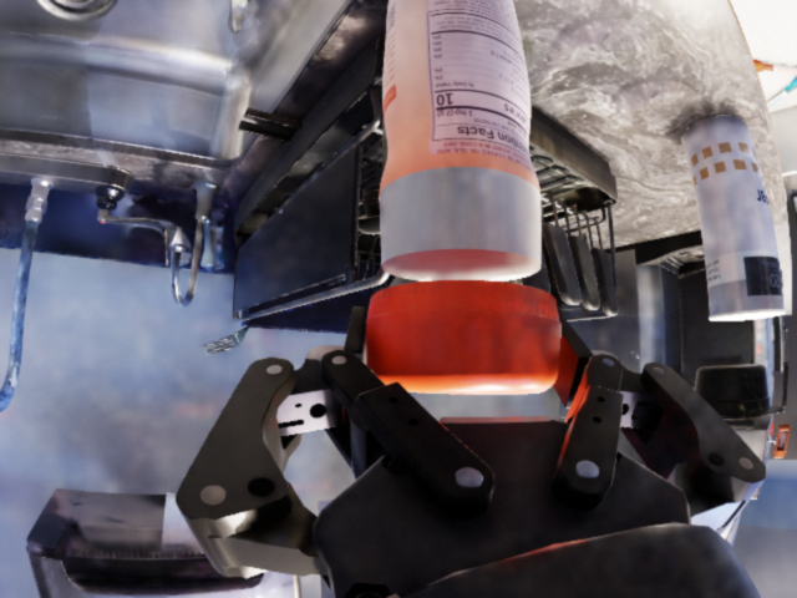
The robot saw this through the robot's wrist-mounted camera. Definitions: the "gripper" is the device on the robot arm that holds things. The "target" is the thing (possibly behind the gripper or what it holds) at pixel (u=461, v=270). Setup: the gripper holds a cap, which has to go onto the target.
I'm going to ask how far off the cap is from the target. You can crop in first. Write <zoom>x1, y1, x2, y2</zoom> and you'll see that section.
<zoom>280, 120, 650, 490</zoom>
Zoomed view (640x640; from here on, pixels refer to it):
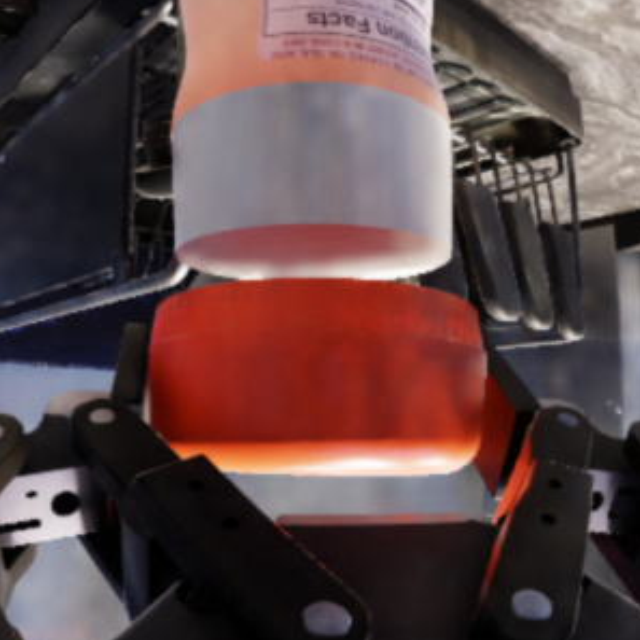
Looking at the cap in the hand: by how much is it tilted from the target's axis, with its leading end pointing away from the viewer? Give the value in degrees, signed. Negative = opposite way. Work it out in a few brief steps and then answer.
If it were straight, the cap would be seen about 82° from end-on
It's seen about 78° from end-on
Its back end leans 82 - 78 = 4° toward the viewer, so its leading end points away from the viewer
So: 4
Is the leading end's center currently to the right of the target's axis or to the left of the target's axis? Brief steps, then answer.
Leading end at x=316, y=317, target at x=313, y=260
Gap along the axis ≈ 15.2 mm
Pushed straight on, it lands at x=316, y=251
Its miss has a component of 3.6 px to the right
Scale that way ≈ 4.25 px/mm
Offset = 3.6 / 4.25 = 0.8 mm
So: Right
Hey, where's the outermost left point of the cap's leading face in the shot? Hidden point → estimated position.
x=159, y=316
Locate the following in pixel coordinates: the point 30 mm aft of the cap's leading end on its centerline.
x=314, y=452
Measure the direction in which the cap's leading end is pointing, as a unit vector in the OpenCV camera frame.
[0.04, -0.98, 0.21]
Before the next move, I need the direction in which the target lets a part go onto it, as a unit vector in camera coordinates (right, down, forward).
[0.03, -0.99, 0.14]
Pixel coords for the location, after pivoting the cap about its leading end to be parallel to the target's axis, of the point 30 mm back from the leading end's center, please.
x=314, y=452
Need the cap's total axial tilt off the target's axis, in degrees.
4°
